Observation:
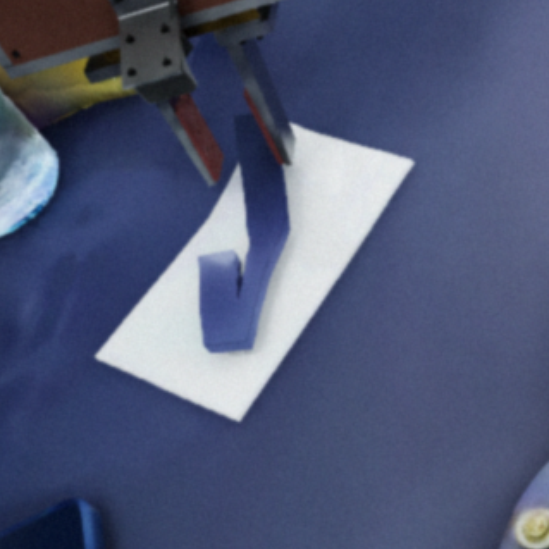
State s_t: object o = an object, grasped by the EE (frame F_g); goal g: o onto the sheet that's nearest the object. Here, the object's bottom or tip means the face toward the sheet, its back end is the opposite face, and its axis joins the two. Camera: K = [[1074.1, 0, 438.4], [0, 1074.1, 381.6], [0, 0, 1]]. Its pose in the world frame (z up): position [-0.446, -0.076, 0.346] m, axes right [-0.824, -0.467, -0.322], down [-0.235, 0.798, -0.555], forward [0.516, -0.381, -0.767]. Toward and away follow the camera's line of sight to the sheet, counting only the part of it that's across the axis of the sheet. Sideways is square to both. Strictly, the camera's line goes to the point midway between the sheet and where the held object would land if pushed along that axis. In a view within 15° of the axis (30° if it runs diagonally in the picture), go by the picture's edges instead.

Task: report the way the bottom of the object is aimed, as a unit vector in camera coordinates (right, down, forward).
[0.28, 0.53, 0.80]

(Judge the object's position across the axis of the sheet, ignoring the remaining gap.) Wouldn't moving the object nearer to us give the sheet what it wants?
Yes

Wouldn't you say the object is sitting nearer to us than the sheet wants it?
No

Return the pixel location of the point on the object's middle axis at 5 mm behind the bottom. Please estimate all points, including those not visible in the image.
[247, 220]

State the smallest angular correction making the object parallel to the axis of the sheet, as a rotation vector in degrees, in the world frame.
[1, 4, 0]

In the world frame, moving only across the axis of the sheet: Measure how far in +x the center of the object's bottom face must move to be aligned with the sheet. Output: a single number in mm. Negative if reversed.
-2

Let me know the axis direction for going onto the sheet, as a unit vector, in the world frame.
[0.00, 0.00, -1.00]

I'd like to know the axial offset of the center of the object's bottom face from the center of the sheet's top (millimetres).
8 mm

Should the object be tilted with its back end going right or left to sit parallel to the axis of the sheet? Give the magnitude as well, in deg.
left, 1.3°

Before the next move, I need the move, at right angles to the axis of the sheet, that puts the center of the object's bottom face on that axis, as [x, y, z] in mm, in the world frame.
[-2.5, 7.6, 0.0]

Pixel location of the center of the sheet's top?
[254, 250]

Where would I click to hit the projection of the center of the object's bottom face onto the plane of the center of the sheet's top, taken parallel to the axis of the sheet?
[259, 237]

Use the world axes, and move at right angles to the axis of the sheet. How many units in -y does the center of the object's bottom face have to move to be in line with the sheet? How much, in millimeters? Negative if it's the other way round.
-8

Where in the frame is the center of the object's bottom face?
[251, 227]

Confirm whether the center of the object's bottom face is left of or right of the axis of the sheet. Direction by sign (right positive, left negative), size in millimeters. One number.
5

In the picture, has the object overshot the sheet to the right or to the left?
It has overshot to the right.

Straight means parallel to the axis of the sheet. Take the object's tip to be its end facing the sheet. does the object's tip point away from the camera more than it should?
yes
